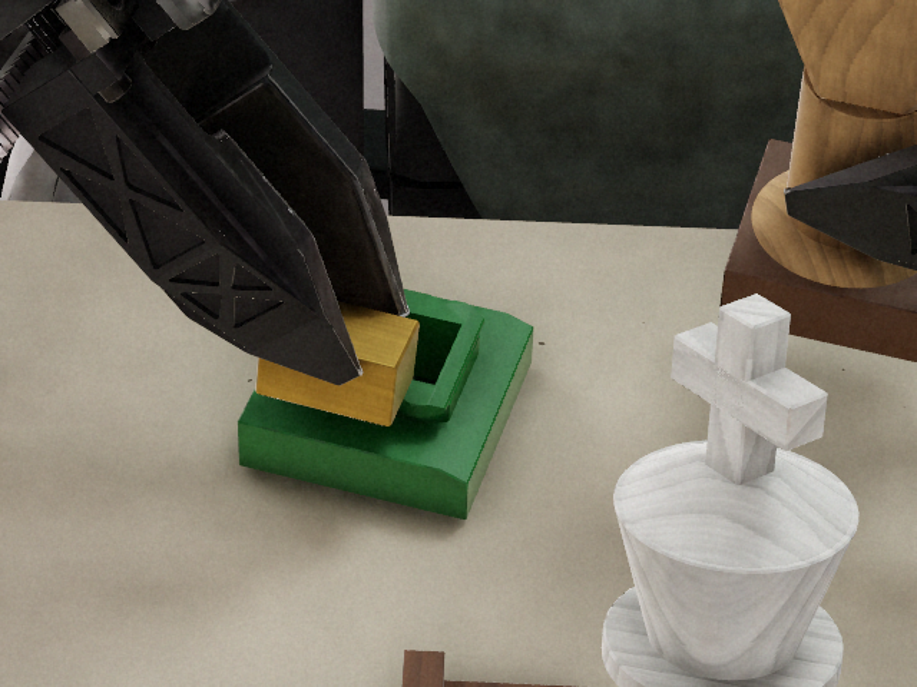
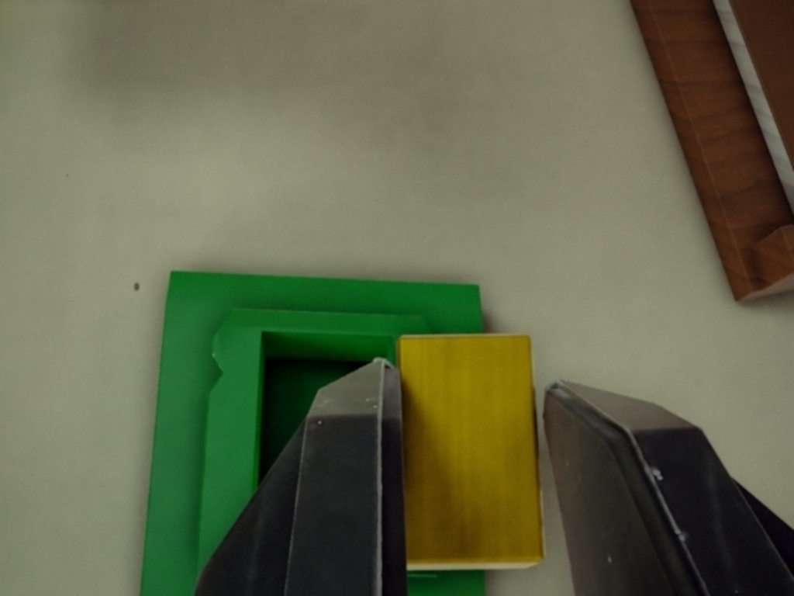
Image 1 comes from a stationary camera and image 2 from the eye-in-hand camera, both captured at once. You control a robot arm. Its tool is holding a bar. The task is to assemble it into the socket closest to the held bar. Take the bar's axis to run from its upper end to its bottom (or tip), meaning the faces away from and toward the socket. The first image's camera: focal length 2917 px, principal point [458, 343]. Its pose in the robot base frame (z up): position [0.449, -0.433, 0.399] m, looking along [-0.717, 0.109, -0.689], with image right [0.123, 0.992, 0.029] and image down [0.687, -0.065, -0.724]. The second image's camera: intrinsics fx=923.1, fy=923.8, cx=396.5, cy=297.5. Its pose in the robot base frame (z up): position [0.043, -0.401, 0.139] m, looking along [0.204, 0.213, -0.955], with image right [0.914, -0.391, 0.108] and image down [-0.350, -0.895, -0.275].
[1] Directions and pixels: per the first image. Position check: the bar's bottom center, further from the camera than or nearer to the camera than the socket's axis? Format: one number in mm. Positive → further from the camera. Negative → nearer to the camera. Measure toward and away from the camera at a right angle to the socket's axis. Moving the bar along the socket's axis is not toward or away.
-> -15.7

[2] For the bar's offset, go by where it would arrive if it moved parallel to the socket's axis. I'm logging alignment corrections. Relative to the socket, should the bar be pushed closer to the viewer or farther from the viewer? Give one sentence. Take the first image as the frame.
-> It should be pushed farther from the viewer.

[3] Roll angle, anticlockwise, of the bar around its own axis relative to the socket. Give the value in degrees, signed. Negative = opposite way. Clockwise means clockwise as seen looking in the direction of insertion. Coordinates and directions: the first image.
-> +1

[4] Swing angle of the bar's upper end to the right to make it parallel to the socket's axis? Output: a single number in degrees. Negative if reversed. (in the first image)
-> -4

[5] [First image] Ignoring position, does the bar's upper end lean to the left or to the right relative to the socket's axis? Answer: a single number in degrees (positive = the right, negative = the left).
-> +4

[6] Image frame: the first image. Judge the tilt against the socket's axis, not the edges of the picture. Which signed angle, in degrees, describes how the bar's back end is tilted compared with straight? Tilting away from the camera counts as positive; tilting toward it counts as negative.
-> +6°
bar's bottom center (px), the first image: [334, 387]
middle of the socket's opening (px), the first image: [379, 338]
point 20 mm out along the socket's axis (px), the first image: [380, 259]
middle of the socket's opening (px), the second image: [323, 437]
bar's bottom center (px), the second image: [461, 462]
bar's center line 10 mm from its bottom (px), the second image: [466, 449]
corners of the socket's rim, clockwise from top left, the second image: [260, 329], [393, 335], [390, 550], [247, 547]
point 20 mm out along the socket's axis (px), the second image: [329, 412]
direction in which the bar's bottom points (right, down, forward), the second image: [0.01, 0.32, 0.95]
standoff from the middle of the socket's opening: 2.4 mm
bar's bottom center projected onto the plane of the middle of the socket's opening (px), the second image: [458, 464]
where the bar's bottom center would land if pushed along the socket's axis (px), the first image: [334, 396]

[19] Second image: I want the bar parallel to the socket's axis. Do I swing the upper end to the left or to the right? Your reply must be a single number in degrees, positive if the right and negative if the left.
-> +7
